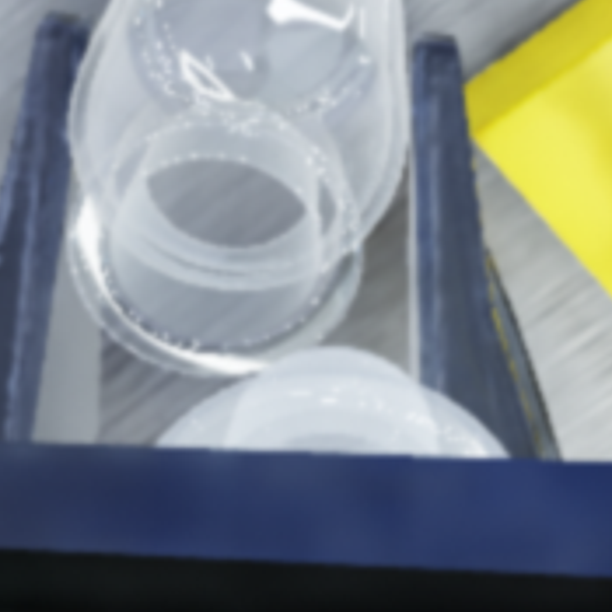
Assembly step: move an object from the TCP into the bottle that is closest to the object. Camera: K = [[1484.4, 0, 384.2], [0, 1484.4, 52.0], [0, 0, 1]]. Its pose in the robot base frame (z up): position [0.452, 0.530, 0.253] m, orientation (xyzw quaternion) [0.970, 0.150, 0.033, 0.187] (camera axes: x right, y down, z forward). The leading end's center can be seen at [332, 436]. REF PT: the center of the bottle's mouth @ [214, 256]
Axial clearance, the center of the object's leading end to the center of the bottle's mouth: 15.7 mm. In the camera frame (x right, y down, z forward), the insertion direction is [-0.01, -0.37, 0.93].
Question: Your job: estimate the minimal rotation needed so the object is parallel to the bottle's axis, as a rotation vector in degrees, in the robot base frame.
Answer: [4, 1, 0]
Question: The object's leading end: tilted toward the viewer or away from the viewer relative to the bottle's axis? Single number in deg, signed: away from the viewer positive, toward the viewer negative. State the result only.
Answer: 5
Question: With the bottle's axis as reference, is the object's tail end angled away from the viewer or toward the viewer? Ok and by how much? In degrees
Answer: 5° toward
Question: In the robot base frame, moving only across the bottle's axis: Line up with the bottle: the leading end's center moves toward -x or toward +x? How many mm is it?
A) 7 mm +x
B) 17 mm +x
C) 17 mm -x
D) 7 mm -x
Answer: C
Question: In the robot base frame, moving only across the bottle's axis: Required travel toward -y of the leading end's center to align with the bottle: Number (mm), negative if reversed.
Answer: -8
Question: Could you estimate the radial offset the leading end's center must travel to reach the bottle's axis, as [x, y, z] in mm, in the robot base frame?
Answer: [-16.7, 8.2, 0.0]
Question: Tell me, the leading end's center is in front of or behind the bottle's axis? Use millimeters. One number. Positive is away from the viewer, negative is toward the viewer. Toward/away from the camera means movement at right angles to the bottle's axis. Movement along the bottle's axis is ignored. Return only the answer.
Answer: 11
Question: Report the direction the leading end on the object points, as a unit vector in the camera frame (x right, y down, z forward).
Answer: [-0.02, -0.30, 0.95]
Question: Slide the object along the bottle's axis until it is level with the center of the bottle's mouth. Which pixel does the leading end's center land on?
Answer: [335, 353]
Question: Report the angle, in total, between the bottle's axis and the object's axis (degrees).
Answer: 5
